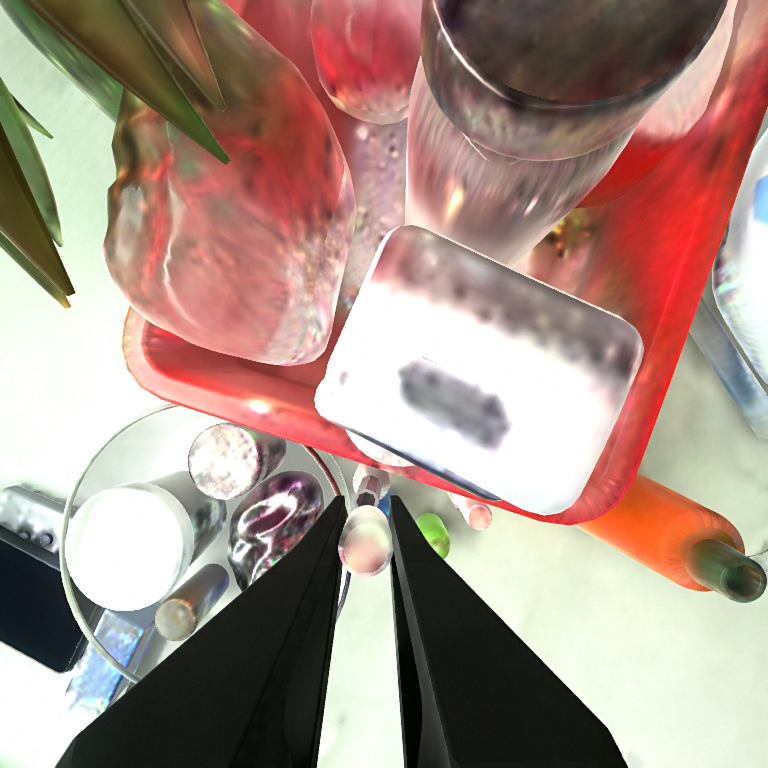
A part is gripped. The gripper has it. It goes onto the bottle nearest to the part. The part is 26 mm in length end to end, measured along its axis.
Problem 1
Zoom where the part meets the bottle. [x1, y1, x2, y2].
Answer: [280, 460, 440, 620]
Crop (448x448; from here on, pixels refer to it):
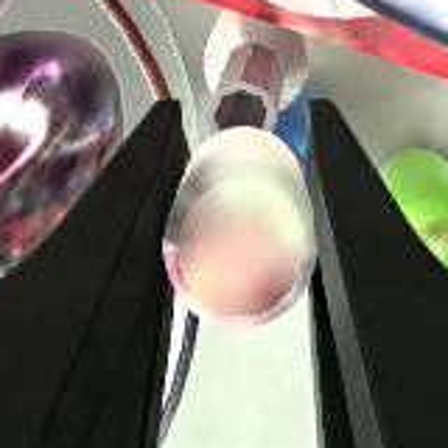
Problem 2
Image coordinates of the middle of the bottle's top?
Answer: (241, 116)
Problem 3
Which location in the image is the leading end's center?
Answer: (243, 190)
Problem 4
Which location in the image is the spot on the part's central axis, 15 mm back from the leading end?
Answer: (242, 219)
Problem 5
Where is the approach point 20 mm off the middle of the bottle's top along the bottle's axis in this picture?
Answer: (228, 168)
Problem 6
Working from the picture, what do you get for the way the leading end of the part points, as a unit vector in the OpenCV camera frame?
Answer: [-0.05, 0.25, 0.97]
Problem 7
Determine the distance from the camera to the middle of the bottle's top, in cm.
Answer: 15.6 cm
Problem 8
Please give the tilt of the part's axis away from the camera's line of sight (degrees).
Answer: 12
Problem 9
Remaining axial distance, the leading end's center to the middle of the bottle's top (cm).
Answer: 3.2 cm
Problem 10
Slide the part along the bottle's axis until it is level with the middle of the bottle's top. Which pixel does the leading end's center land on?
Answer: (261, 103)
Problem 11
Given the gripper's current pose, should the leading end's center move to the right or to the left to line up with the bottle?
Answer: Left
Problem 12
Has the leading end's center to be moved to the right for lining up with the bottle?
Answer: No
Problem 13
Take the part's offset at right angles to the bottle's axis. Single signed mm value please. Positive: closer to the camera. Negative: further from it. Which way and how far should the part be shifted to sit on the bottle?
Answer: -3
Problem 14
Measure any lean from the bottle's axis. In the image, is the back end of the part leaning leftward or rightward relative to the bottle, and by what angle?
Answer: Rightward, 2°
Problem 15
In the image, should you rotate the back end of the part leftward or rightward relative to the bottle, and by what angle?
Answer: Leftward, 2°
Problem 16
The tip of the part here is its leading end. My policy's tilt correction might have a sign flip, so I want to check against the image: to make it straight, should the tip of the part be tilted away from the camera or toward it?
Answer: The tip should be tilted toward the camera.
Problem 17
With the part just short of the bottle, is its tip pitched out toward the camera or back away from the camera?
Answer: Back away from the camera
